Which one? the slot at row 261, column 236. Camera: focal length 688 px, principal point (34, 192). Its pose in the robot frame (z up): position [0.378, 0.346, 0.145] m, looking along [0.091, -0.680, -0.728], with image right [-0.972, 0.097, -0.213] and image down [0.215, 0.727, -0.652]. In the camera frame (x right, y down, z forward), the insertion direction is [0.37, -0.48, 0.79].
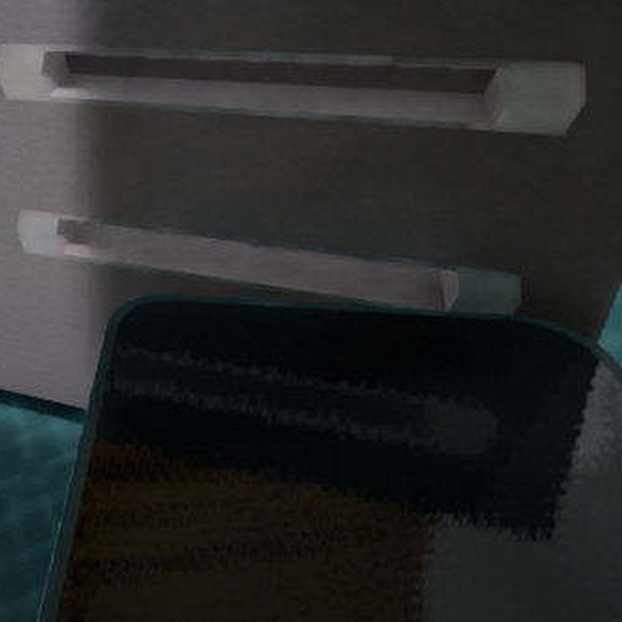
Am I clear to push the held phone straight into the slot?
Not yet. Tilt the held phone's tail end 9 deg to the left and 4 deg further from the camera, pivoting on its leading end. Shift the held phone 18.8 mm to the left and 0.7 mm further from the camera. Then slide it straight in.
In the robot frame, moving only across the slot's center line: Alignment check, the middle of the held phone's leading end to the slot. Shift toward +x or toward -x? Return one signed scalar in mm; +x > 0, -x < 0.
17.0
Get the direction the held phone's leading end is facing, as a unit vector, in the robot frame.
[-0.24, -0.89, -0.39]
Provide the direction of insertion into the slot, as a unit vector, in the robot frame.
[-0.40, -0.85, -0.34]
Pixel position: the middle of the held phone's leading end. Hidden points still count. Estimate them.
(327, 319)
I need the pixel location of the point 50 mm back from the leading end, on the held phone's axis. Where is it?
(381, 557)
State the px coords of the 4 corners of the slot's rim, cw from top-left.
(54, 217), (465, 271), (454, 313), (57, 253)
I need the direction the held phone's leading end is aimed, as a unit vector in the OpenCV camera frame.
[0.23, -0.44, 0.87]
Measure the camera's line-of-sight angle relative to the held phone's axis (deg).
37 deg
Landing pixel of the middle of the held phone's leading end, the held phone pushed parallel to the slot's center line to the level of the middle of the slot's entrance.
(330, 275)
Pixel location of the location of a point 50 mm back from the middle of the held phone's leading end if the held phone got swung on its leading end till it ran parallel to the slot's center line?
(313, 557)
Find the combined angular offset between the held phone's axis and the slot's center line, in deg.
9 deg
